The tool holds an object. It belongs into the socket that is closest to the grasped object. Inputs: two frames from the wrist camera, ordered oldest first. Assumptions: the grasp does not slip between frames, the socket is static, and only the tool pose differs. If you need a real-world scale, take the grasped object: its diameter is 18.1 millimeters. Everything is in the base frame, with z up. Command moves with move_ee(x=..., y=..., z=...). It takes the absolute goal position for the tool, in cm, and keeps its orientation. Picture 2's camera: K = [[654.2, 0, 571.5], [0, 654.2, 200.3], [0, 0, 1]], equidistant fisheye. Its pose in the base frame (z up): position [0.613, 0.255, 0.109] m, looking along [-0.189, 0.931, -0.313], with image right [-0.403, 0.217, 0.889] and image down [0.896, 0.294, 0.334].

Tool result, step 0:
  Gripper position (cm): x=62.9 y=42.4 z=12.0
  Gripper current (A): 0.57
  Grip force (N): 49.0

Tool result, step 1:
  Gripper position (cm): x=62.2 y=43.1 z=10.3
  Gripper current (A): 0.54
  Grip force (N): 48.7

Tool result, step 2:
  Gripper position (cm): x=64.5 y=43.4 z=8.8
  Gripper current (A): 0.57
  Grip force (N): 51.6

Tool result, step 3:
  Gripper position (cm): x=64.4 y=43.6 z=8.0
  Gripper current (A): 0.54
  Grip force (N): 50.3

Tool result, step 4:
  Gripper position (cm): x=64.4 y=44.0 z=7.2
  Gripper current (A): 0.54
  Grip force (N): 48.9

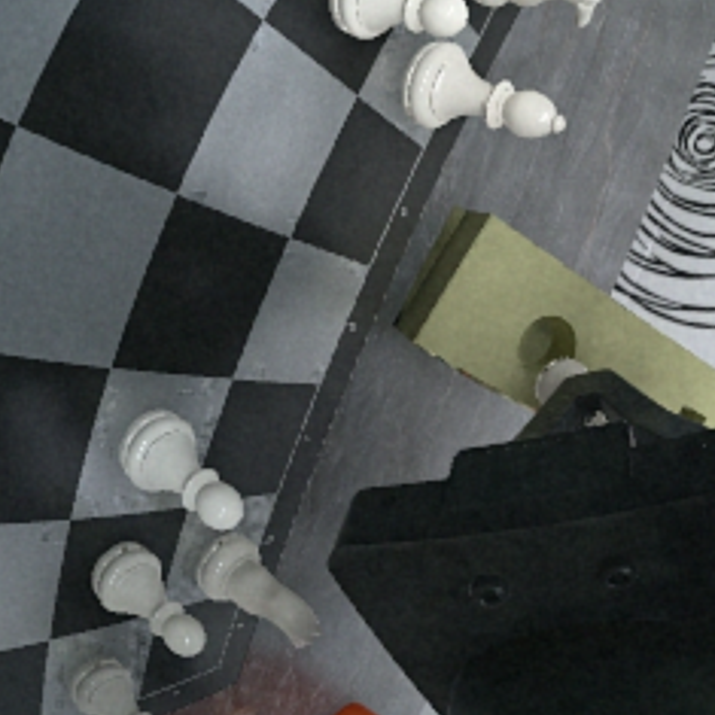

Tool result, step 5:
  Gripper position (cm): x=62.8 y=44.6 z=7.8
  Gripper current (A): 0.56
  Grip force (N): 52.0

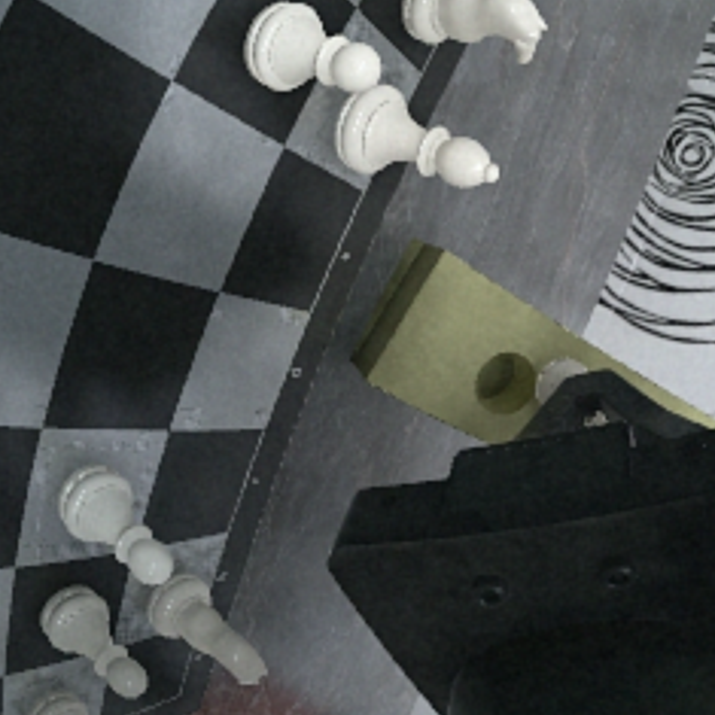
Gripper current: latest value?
0.56 A
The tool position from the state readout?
x=62.8 y=44.6 z=7.8
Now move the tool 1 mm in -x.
move_ee(x=62.7, y=44.6, z=7.8)
